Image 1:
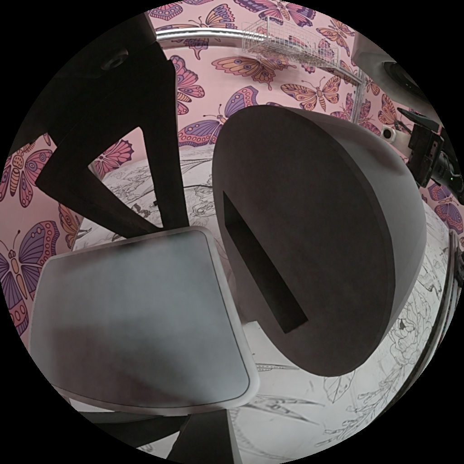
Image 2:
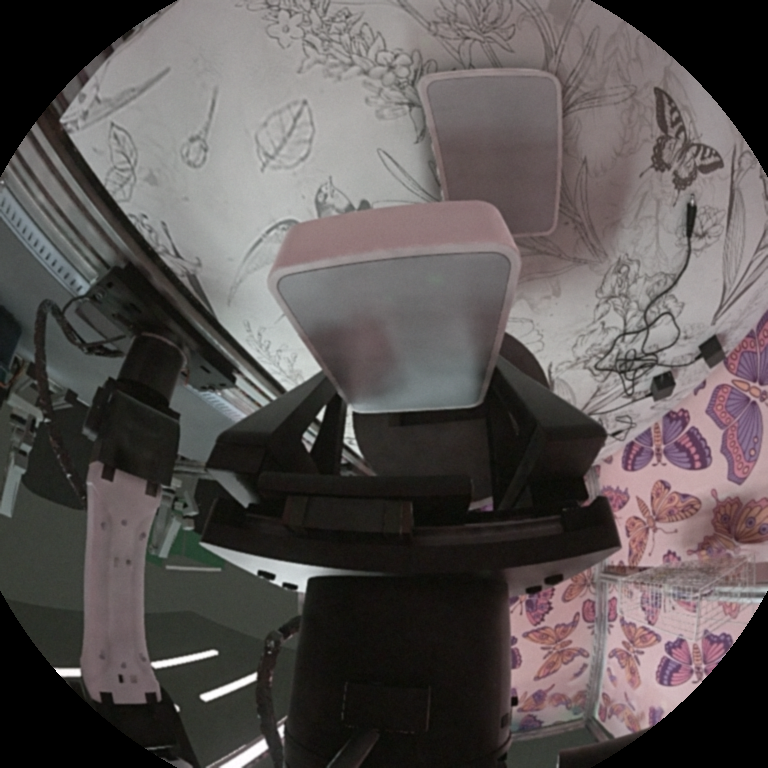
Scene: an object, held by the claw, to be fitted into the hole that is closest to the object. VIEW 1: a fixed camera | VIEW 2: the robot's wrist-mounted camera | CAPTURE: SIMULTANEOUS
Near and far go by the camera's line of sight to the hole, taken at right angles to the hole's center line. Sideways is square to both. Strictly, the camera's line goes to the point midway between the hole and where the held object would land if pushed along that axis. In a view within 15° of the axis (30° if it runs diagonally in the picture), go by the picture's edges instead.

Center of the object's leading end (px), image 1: (230, 305)
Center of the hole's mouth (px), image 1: (252, 258)
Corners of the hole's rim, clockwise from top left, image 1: (222, 189), (310, 323), (284, 334), (224, 226)
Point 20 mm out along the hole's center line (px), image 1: (210, 273)
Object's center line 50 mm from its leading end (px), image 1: (109, 323)
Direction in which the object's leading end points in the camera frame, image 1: [0.96, -0.18, 0.22]
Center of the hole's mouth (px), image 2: (450, 399)
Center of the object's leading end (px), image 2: (416, 391)
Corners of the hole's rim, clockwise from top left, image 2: (389, 384), (508, 371), (516, 414), (388, 427)
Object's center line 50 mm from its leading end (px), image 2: (406, 336)
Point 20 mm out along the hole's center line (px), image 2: (447, 382)
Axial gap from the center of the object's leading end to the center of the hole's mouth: 17.6 mm
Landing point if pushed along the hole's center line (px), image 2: (421, 405)
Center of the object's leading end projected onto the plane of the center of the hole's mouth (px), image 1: (272, 287)
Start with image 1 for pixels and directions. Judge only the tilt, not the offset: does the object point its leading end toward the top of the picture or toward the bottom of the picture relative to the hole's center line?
Down
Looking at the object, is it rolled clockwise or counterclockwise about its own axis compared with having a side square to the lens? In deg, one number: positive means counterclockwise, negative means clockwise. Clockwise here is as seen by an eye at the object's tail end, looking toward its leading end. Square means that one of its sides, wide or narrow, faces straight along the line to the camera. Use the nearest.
16
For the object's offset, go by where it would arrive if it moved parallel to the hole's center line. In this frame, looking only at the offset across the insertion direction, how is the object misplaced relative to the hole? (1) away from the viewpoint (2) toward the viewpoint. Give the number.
2
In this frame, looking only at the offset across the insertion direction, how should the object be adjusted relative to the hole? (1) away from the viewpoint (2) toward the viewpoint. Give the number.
1
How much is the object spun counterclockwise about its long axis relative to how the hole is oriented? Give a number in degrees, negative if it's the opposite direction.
0
